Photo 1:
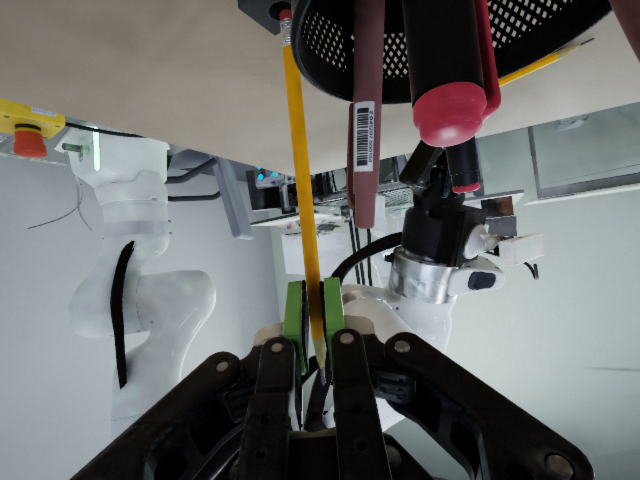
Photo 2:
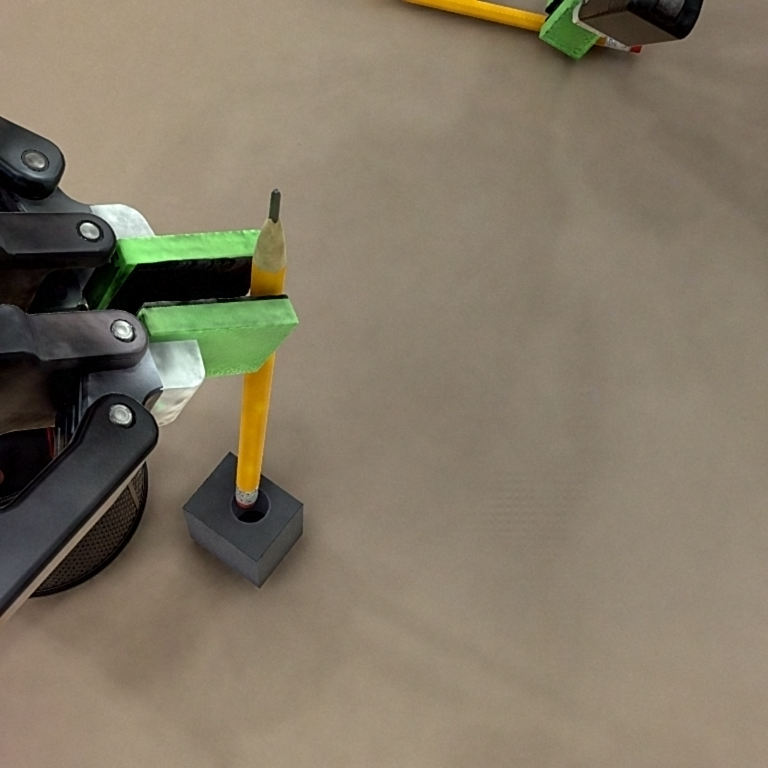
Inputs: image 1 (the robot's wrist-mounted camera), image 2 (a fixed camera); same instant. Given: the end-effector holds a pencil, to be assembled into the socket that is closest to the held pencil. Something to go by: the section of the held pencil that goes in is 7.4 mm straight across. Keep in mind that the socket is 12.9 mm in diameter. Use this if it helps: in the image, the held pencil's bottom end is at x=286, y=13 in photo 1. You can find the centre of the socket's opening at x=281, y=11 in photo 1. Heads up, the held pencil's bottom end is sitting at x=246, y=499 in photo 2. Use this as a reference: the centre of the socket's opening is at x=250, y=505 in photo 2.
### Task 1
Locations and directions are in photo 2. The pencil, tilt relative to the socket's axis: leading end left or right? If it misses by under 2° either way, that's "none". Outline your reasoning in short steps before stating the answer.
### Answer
Leading end at x=246, y=499
50 mm back along its center line: x=251, y=444
If it were straight, that would be at x=239, y=446
The difference has a component of 12.0 px right
At about 3.32 px/mm, that's 12.0 / 3.32 = 3.6 mm
Its tail end leans asin(3.6 / 50) = 4° that way, so its leading end points left
Final answer: left
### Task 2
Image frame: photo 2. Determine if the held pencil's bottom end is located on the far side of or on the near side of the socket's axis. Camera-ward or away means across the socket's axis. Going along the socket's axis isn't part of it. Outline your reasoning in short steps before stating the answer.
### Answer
Photo 2: leading end at x=246, y=499, socket at x=250, y=505
Photo 1: leading end at x=286, y=13, socket at x=281, y=11
Let g be the gap along the axis, d the offset away from photo 2's camera, and s the offset to the right in photo 2
s ≈ -1.1 mm
In photo 2 it looks 2.2 mm out along the axis: 0.32 g + 0.95 d = 2.2
In photo 1 it looks 0.7 mm out along the axis: 0.8 g + 0.11 d + 0.58 s = 0.7
Solving: g = 1.4 mm, d = 1.8 mm
Final answer: far side
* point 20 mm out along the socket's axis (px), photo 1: x=286, y=52
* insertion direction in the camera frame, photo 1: [-0.11, -0.99, 0.01]
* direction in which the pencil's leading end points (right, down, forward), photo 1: [-0.10, -0.99, -0.06]
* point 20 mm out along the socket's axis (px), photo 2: x=248, y=485
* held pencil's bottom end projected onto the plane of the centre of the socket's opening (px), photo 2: x=246, y=500
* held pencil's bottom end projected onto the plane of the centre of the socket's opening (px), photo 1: x=286, y=9
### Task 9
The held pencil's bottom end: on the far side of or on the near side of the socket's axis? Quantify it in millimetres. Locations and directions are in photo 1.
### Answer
near side, 0.8 mm
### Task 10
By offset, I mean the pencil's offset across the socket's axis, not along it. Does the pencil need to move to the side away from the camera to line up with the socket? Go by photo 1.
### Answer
Yes
